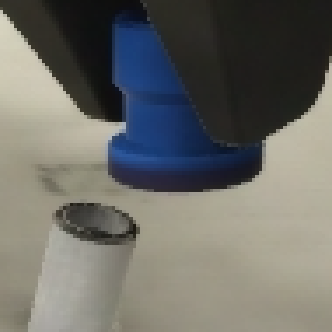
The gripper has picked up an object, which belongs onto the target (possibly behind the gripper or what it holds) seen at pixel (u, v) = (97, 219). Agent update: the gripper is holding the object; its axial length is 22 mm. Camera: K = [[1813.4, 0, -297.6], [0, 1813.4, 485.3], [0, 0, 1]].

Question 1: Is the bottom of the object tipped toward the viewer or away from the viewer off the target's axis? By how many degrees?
6° toward
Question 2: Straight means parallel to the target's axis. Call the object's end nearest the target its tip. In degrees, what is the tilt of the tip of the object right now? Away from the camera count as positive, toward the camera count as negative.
-6°
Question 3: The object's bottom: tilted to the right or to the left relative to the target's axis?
Right
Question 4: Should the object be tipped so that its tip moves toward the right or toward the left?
Its tip should move toward the left.
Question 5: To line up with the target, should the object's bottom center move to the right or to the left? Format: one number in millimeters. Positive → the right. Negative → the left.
-6.9
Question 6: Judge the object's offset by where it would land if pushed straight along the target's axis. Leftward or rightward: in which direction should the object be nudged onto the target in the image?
Leftward
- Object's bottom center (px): (184, 173)
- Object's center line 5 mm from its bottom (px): (185, 121)
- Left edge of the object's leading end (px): (107, 173)
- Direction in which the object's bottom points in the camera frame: [0.09, 0.91, 0.41]
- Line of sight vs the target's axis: 66°
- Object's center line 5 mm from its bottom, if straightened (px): (197, 124)
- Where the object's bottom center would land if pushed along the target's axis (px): (166, 239)
